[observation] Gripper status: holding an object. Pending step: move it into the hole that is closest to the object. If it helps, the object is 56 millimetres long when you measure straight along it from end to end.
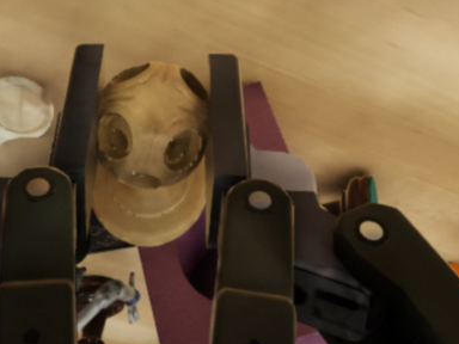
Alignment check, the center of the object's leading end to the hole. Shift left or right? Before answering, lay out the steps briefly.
Leading end at (149, 187), hole at (237, 246)
Gap along the axis ≈ 36.1 mm
Pushed straight in, it lands at (165, 252)
Its miss has a component of 71.3 px left
Scale that way ≈ 3.47 px/mm
Offset = 71.3 / 3.47 = 20.5 mm
=> Right

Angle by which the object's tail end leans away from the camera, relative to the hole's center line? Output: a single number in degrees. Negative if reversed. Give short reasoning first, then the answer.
If it were straight, the object would be seen about 31° from end-on
It's seen about 17° from end-on
Its tail end leans 31 - 17 = 14° closer to the camera, so its leading end points farther from the camera
=> -14

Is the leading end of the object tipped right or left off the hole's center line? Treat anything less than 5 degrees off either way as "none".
Left
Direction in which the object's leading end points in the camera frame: [-0.05, 0.52, 0.85]
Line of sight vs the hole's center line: 27 degrees
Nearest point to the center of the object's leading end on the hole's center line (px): (229, 180)
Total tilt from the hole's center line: 16 degrees
